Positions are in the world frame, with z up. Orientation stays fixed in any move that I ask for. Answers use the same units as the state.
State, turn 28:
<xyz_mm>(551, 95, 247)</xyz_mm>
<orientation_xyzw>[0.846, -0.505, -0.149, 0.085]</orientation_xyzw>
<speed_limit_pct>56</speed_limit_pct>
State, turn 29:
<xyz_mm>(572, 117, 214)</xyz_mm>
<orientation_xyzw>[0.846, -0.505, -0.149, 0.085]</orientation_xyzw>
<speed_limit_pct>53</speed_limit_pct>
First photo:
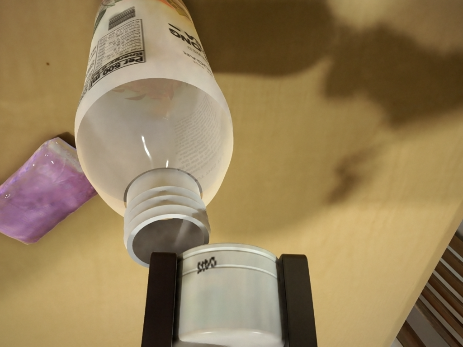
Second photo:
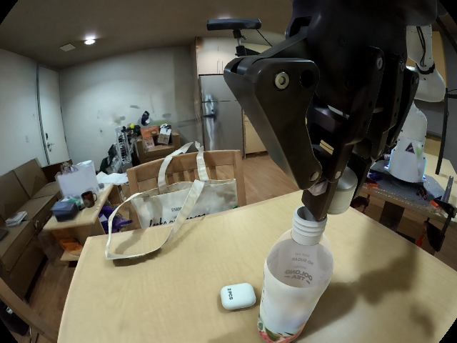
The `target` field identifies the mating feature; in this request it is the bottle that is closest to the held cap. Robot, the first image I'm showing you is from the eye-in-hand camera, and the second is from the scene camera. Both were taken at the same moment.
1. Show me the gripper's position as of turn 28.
(551, 95, 247)
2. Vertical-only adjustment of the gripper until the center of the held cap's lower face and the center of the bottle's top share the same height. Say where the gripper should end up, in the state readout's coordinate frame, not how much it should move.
(572, 117, 205)
